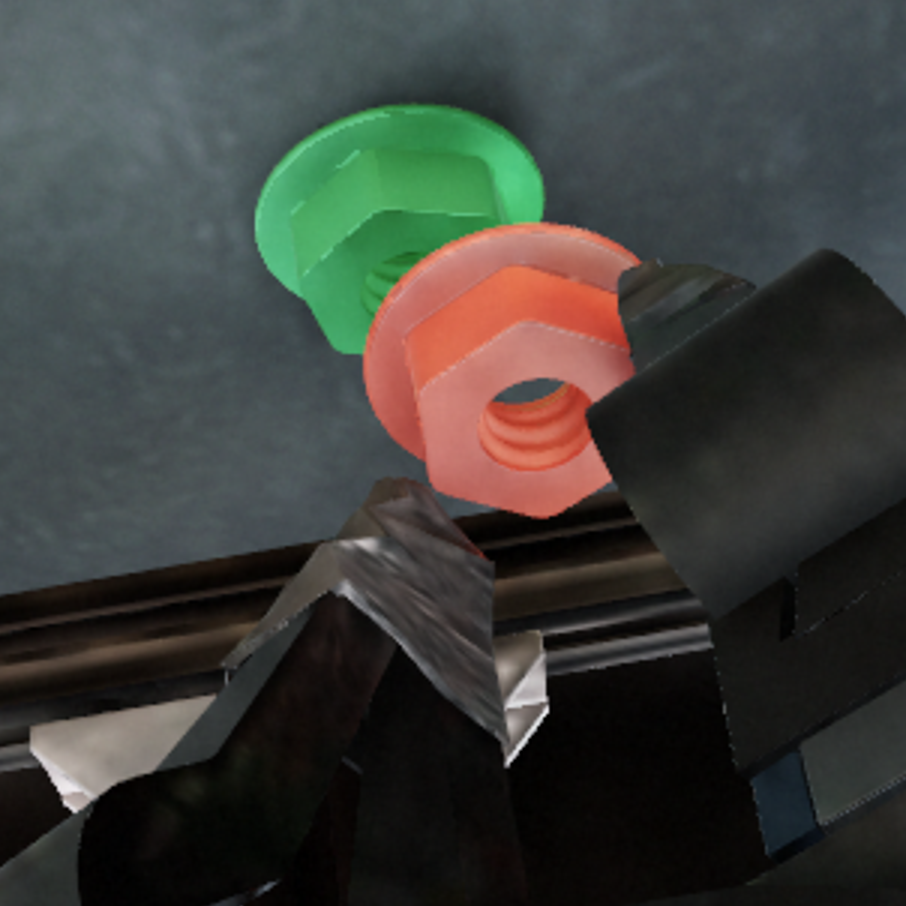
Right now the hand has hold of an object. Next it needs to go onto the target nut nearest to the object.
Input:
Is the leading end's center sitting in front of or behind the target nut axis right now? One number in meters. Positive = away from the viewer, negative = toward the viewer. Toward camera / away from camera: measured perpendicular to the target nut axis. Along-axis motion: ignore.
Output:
0.0017

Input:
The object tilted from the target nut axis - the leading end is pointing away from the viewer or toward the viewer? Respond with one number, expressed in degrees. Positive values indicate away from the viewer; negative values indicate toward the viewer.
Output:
14

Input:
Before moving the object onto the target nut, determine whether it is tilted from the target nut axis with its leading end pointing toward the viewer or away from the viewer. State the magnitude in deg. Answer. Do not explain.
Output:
Away, 14°
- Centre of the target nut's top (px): (414, 290)
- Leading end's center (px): (519, 352)
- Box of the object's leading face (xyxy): [362, 219, 673, 471]
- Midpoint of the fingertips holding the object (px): (554, 411)
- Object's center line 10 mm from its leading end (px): (533, 409)
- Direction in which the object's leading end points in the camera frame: [-0.10, -0.58, 0.81]
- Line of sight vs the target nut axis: 48°
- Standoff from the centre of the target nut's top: 0.0107 m
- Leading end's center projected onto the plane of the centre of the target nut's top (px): (502, 282)
